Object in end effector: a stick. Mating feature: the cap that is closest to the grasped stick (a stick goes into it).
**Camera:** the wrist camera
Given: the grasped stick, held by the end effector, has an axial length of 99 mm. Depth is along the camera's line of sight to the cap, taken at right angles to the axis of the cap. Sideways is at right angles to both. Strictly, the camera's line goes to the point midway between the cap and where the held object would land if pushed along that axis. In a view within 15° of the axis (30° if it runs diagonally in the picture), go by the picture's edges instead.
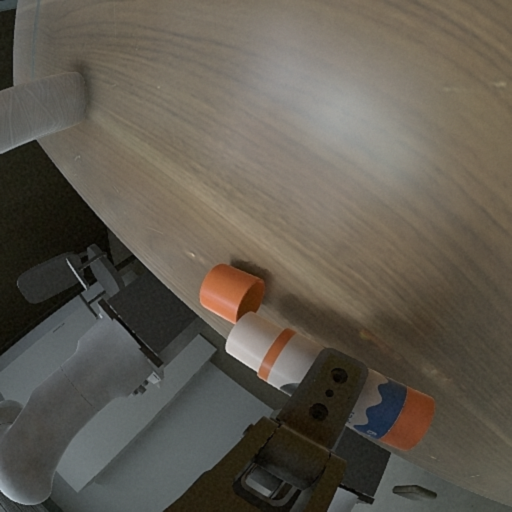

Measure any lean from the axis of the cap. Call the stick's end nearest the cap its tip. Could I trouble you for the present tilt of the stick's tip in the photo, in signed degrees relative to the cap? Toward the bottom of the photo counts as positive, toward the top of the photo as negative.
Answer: -3.4°
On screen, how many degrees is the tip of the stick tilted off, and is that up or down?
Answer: 3.4°, up
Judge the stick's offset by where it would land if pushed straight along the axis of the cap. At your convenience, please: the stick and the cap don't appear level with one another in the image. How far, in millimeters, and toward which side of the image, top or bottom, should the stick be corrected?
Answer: Toward the top, 16 mm
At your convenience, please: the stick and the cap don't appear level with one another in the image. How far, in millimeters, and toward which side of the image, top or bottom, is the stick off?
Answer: Toward the bottom, 16 mm
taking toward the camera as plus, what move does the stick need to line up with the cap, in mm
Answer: -3 mm
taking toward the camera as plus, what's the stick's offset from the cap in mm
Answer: +3 mm
